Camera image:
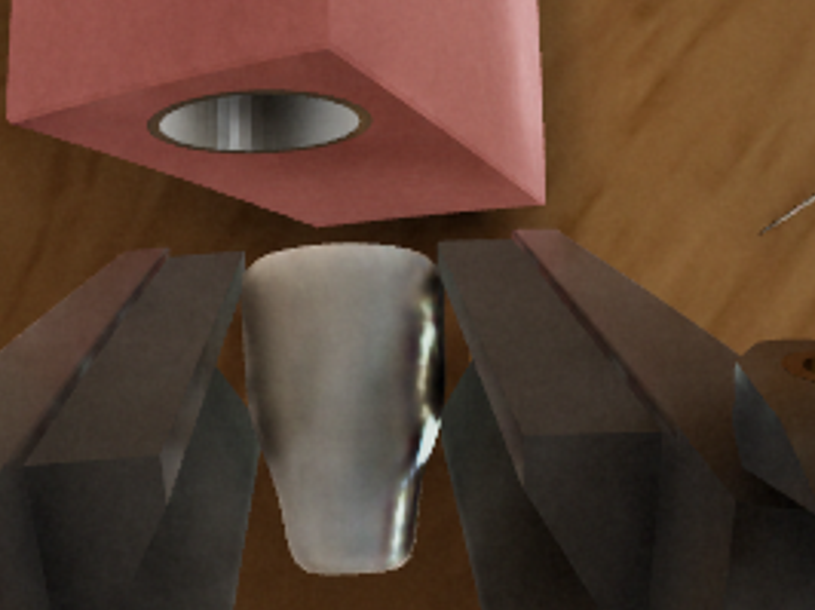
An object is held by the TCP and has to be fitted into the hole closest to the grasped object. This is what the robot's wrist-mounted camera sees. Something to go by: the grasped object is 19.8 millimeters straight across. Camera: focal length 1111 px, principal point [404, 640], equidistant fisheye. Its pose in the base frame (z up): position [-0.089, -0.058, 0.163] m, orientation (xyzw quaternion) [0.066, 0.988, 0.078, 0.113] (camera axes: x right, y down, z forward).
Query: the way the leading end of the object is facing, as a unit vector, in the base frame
[-0.11, -0.99, -0.06]
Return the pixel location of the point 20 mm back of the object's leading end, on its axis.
[345, 466]
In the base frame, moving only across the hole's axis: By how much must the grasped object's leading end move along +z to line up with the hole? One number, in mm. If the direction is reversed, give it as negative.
-3.6
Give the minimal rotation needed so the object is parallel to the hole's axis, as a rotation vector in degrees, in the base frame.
[-4, 0, -1]
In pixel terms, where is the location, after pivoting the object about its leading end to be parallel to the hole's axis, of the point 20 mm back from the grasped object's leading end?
[345, 466]
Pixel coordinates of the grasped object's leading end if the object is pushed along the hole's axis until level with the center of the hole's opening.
[338, 104]
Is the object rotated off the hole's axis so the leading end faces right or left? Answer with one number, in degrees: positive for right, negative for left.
0.3
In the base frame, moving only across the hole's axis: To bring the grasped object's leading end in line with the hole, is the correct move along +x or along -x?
+x
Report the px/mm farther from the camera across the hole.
2.7
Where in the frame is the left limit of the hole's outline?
[160, 129]
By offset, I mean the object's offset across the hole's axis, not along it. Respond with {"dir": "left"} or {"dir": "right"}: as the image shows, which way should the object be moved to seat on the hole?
{"dir": "left"}
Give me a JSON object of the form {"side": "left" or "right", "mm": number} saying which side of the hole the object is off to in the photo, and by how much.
{"side": "right", "mm": 8.0}
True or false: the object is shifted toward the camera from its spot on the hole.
True
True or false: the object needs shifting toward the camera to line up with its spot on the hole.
False
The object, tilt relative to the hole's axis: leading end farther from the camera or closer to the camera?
farther
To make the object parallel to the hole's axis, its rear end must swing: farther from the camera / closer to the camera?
farther
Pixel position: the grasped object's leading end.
[341, 263]
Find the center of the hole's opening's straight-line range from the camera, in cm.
12.0 cm
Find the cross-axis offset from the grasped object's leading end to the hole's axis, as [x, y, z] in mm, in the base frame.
[9.5, -1.2, -3.6]
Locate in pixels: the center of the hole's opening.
[259, 124]
